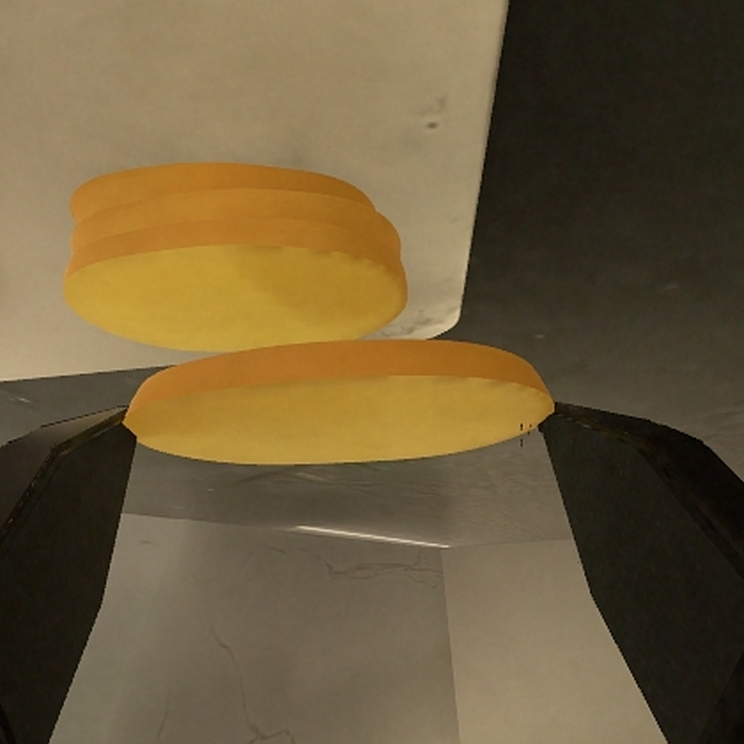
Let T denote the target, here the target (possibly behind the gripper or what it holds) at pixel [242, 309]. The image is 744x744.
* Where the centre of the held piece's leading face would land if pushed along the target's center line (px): [330, 267]
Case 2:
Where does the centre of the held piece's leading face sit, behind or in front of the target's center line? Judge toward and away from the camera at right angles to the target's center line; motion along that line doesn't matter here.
In front
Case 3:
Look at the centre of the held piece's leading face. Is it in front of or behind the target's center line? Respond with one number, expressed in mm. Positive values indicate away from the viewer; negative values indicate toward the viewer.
-18.2
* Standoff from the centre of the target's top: 26.2 mm
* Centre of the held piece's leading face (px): [337, 398]
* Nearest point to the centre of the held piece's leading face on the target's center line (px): [242, 426]
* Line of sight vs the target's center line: 64.8°
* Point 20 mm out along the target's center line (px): [242, 397]
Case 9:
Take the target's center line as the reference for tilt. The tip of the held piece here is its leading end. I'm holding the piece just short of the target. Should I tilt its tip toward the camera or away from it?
Toward the camera.
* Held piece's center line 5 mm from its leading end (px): [338, 425]
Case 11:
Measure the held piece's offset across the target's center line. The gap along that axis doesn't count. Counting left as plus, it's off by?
-18.0 mm
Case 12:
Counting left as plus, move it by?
18.0 mm
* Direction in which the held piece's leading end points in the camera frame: [-0.04, -0.93, 0.38]
